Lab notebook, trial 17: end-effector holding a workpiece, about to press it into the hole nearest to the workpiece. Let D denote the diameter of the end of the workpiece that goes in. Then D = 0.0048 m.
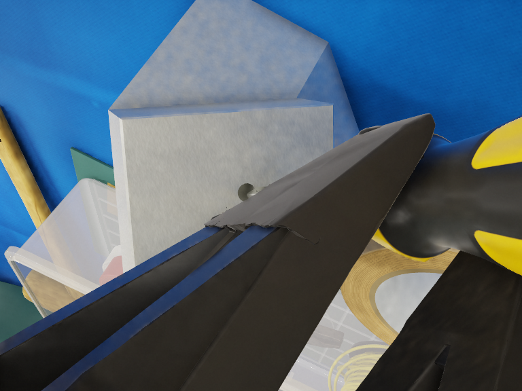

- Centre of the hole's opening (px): (246, 192)
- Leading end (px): (248, 194)
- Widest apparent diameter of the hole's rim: 19 px
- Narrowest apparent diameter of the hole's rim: 17 px
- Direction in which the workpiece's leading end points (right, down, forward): [-0.37, -0.01, 0.93]
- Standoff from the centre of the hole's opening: 2 mm
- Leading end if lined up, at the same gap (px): (248, 193)
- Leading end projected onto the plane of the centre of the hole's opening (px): (247, 193)
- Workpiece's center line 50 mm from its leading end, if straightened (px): (319, 240)

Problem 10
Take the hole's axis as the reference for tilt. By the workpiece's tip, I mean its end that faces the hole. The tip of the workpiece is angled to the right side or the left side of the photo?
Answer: It is angled to the left side.

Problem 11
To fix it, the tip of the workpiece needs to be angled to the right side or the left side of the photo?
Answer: It needs to be angled to the right side.

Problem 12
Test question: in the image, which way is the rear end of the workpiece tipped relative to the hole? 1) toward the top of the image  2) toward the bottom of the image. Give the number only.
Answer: 1
